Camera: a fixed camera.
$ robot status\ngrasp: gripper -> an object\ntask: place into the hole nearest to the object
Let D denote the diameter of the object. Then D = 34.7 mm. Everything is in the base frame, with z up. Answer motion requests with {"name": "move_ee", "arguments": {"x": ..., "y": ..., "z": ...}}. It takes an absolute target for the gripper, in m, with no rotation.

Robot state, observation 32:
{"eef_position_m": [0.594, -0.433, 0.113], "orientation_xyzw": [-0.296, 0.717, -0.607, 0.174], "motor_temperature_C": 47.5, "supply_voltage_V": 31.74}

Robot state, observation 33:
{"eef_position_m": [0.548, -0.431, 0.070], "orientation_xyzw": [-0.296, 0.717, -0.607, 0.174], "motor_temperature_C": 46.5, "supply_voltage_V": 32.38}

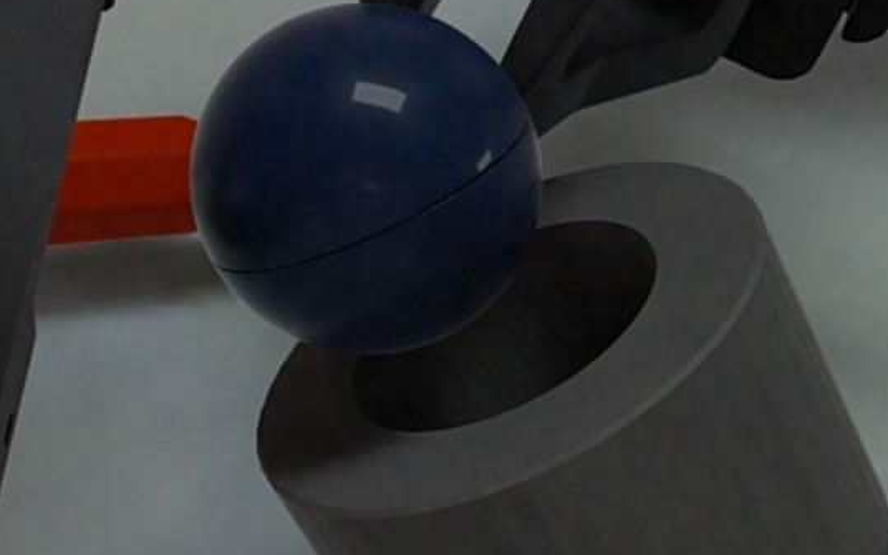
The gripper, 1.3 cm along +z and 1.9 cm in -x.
{"name": "move_ee", "arguments": {"x": 0.529, "y": -0.431, "z": 0.083}}
